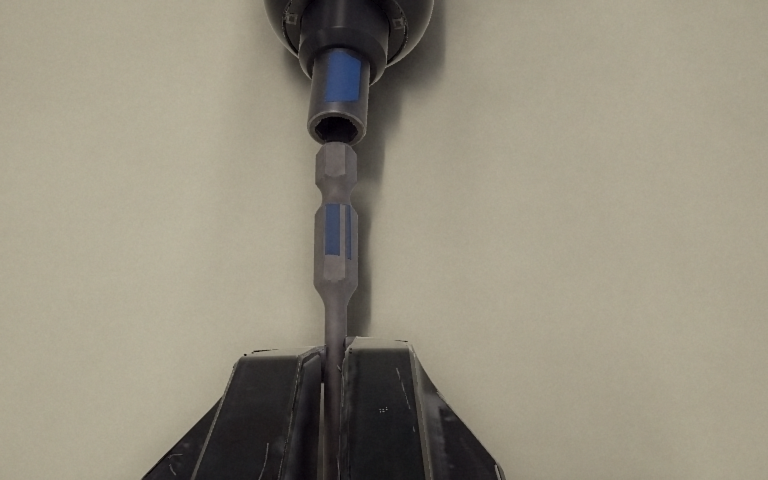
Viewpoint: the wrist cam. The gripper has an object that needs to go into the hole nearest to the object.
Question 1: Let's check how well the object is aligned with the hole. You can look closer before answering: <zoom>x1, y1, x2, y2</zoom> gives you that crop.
<zoom>160, 50, 450, 340</zoom>
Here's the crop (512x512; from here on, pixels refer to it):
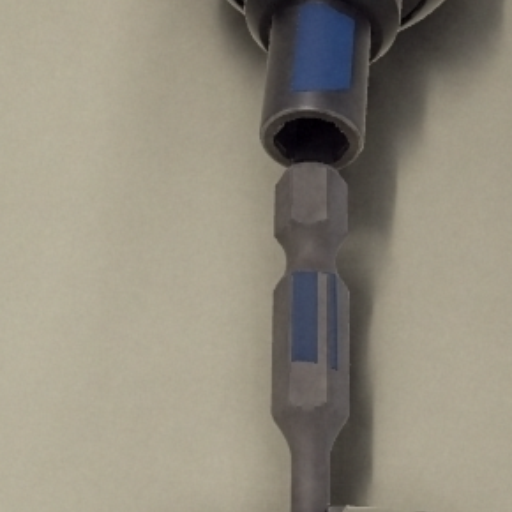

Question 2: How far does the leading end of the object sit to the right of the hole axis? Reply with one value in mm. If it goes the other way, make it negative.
0

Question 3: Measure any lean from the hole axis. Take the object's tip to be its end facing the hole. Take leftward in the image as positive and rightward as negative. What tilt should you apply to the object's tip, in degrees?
-4°

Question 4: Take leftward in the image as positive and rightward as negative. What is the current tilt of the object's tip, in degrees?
4°

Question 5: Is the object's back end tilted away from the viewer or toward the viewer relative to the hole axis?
away

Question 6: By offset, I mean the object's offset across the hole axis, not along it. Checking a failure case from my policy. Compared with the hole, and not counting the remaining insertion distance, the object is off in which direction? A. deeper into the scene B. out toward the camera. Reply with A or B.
A

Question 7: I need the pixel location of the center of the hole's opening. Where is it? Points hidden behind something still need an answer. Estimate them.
[311, 142]

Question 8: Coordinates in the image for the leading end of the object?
[311, 176]

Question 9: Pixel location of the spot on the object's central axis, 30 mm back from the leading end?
[310, 464]

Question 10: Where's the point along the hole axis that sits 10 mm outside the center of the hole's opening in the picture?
[304, 225]

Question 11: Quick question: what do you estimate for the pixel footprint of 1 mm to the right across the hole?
10.2

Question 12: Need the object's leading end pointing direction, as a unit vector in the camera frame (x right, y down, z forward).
[-0.03, -0.91, 0.42]

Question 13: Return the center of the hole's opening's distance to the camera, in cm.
12.6 cm

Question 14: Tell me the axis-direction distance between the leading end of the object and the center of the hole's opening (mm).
3 mm

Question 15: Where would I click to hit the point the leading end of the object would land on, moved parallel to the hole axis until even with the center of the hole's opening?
[313, 154]
